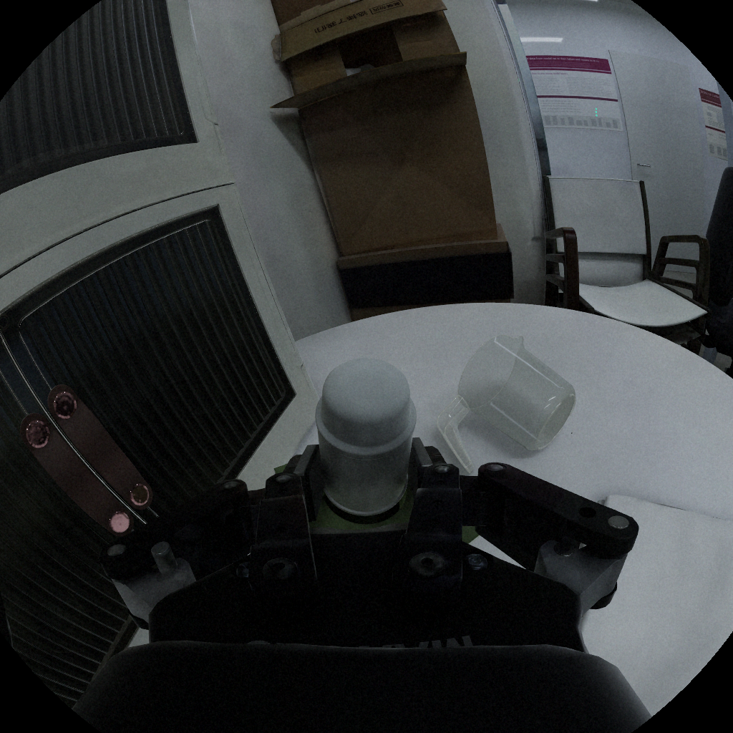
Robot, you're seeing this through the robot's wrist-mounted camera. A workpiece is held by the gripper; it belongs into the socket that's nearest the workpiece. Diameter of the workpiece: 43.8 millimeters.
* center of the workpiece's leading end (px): (364, 476)
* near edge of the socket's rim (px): (357, 523)
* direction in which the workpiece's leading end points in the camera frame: [-0.03, 0.73, 0.69]
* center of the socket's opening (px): (364, 485)

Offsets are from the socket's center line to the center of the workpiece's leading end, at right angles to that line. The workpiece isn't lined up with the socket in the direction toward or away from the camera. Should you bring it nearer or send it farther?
Nearer

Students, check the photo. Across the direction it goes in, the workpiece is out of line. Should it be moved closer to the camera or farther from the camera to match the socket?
Closer
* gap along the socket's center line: 5.0 mm
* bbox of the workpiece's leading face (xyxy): [321, 441, 407, 516]
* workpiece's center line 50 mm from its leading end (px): (367, 418)
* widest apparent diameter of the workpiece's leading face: 86 px
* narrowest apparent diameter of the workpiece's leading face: 75 px
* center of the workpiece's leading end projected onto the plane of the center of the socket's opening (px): (363, 481)

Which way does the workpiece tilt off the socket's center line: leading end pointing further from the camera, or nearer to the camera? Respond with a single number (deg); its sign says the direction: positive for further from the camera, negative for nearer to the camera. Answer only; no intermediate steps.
6

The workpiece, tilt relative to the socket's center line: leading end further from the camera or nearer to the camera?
further
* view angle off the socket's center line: 31°
